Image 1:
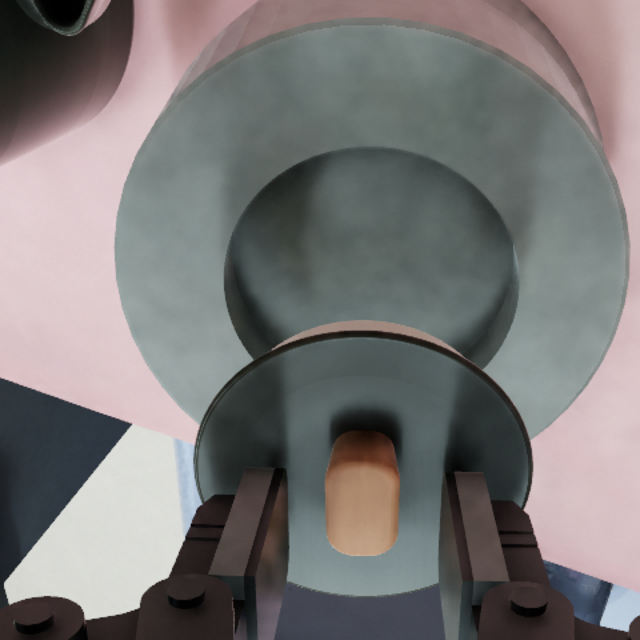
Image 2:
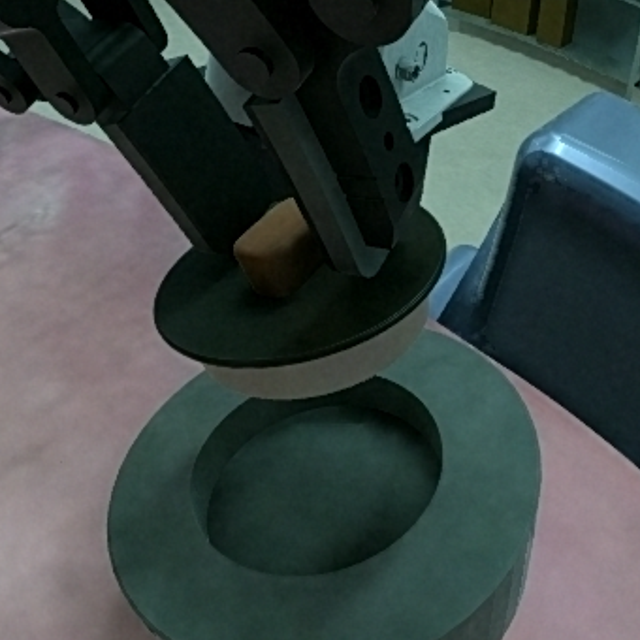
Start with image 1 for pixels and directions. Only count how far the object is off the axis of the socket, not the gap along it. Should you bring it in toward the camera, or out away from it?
In toward the camera
